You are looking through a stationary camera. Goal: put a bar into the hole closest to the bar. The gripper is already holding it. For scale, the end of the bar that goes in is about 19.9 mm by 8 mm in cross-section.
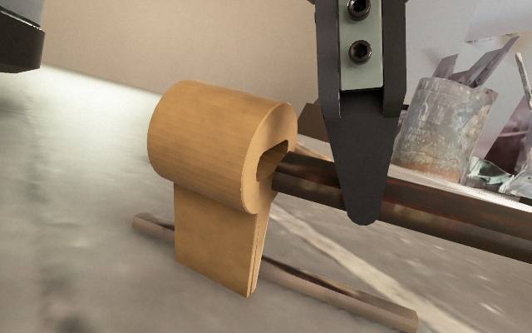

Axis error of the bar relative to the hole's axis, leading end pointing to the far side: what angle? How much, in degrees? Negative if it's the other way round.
-10
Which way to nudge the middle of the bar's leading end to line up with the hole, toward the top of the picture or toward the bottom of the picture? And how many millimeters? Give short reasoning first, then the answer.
Leading end at [280, 169], hole at [273, 159]
Gap along the axis ≈ 2.7 mm
Pushed straight in, it lands at [273, 166]
Its miss has a component of 6.4 px toward the bottom of the picture
Scale that way ≈ 3.11 px/mm
Offset = 6.4 / 3.11 = 2.1 mm
Answer: 2.1 mm up
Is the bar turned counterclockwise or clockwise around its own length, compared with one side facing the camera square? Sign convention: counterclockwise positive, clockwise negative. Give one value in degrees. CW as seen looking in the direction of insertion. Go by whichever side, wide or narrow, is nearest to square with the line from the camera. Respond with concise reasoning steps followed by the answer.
Across its leading end, its midline runs from [278, 180] to [282, 157]
Square to the camera, that would run from [277, 181] to [284, 157]
So it's rolled about 26° counterclockwise
Answer: 26
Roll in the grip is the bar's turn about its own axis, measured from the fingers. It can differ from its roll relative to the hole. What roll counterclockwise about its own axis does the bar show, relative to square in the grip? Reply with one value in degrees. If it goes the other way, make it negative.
17
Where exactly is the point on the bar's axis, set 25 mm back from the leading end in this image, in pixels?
[358, 190]
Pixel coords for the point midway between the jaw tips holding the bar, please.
[363, 218]
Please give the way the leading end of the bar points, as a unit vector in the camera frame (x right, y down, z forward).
[-0.94, -0.25, 0.22]
